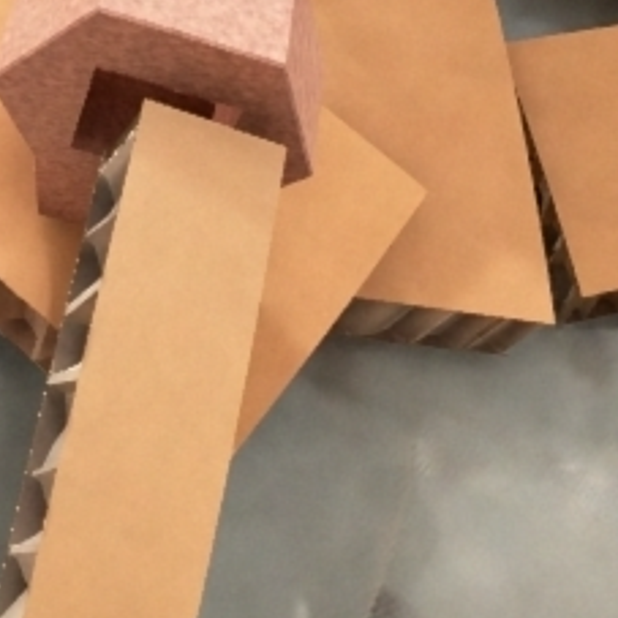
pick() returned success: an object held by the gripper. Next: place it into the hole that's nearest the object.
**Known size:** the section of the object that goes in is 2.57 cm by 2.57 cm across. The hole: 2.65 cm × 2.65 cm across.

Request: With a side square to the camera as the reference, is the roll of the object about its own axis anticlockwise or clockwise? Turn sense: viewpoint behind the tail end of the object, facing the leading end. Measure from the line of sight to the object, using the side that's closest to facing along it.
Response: clockwise
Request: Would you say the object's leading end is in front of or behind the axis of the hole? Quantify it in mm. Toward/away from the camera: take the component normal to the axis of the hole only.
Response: in front, 2.3 mm
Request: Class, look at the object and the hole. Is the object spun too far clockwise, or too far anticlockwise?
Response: clockwise
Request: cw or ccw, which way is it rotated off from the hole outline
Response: cw
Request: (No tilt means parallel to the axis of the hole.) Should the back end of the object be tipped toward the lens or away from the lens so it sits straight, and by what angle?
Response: Toward the lens, 10°
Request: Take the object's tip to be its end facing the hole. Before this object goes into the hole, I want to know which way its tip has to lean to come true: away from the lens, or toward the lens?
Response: Away from the lens
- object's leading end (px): [191, 149]
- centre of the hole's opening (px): [152, 129]
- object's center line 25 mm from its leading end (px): [162, 281]
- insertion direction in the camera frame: [0.20, -0.85, 0.49]
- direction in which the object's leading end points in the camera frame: [0.21, -0.92, 0.32]
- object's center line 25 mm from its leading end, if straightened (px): [166, 272]
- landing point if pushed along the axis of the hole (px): [194, 131]
